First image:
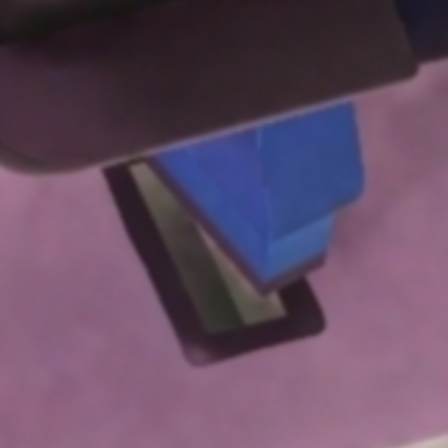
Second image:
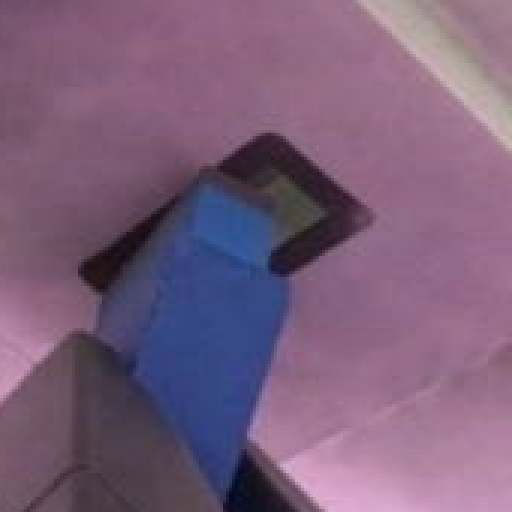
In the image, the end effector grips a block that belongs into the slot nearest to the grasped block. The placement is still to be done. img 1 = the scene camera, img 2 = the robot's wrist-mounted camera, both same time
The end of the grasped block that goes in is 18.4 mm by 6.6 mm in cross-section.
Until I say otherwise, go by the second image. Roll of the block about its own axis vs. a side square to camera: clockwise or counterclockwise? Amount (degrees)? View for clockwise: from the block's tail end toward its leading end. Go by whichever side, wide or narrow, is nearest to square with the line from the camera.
Clockwise, 20 degrees
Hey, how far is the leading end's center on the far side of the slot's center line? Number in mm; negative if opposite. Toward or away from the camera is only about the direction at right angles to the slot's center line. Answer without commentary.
-0.3
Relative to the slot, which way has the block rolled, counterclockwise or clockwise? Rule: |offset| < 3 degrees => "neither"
Counterclockwise
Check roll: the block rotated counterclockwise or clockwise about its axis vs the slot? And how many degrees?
Counterclockwise, 15 degrees
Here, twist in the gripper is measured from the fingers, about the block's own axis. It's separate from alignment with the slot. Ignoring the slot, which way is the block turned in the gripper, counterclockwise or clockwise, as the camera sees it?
It's turned counterclockwise in the gripper.
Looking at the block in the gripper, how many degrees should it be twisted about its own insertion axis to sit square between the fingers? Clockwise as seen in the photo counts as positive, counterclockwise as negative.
13°
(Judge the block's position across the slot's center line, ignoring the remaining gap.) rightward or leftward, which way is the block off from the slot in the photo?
leftward
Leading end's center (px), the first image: (229, 207)
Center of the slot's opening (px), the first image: (207, 236)
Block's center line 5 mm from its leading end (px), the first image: (234, 169)
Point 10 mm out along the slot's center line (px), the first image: (218, 160)
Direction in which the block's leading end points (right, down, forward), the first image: [-0.09, 0.61, 0.79]
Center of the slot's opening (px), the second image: (219, 247)
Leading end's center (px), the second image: (186, 250)
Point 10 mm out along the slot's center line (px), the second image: (202, 334)
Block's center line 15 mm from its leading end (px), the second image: (156, 390)
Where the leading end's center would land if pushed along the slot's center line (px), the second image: (188, 238)
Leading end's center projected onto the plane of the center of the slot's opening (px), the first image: (227, 218)
